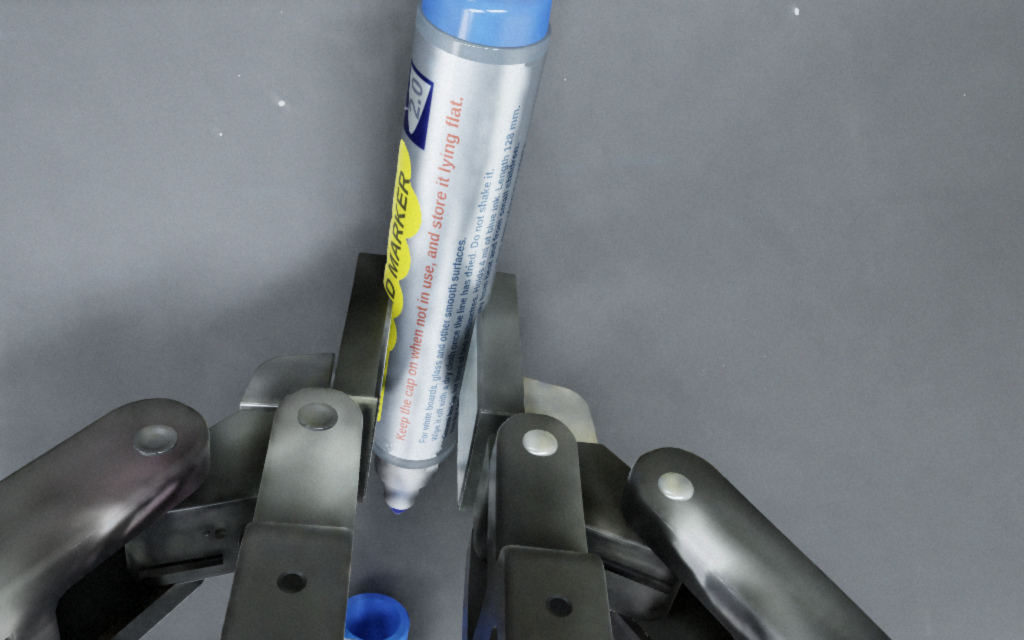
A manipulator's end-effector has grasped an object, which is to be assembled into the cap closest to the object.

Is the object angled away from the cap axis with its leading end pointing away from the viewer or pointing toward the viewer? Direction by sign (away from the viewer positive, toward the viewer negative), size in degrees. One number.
18
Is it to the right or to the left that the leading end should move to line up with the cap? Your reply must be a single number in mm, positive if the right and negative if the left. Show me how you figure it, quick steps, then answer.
Leading end at [397, 511], cap at [372, 619]
Gap along the axis ≈ 31.9 mm
Pushed straight in, it lands at [379, 620]
Its miss has a component of 7.1 px to the right
Scale that way ≈ 4.3 px/mm
Offset = 7.1 / 4.3 = 1.7 mm
Final answer: -1.7
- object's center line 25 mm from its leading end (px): [410, 440]
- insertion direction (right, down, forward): [-0.19, 0.89, 0.42]
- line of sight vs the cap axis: 45°
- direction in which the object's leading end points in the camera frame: [-0.19, 0.71, 0.67]
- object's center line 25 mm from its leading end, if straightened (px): [413, 415]
